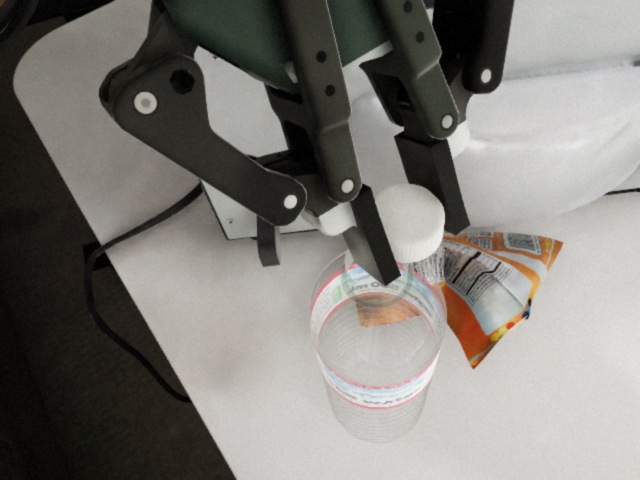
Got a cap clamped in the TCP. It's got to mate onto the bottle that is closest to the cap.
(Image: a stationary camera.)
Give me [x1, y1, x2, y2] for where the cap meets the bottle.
[310, 160, 500, 350]
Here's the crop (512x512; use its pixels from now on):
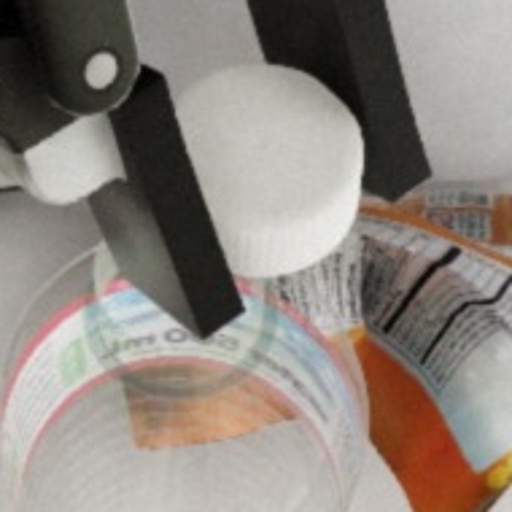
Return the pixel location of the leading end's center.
[255, 188]
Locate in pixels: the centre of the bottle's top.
[179, 307]
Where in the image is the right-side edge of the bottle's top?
[278, 313]
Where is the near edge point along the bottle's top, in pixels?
[173, 398]
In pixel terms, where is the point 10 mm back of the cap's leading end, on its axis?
[258, 147]
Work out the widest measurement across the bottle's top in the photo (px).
196 px
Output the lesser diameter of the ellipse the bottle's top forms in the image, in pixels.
172 px
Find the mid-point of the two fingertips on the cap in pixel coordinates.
[270, 229]
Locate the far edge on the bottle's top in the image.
[184, 223]
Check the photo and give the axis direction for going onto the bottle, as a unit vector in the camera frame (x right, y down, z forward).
[0.09, 0.51, 0.85]
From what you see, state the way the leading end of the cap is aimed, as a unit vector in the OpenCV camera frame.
[0.10, 0.51, 0.85]
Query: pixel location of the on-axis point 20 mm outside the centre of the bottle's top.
[179, 238]
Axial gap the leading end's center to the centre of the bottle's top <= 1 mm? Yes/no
No
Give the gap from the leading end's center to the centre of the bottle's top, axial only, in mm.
18 mm
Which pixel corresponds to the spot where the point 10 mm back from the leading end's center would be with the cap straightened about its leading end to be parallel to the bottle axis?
[259, 147]
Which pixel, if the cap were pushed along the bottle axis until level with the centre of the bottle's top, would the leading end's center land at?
[250, 252]
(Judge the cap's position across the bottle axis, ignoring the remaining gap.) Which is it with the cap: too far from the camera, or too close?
Too far from the camera, 10 mm.
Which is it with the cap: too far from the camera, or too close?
Too far from the camera, 10 mm.
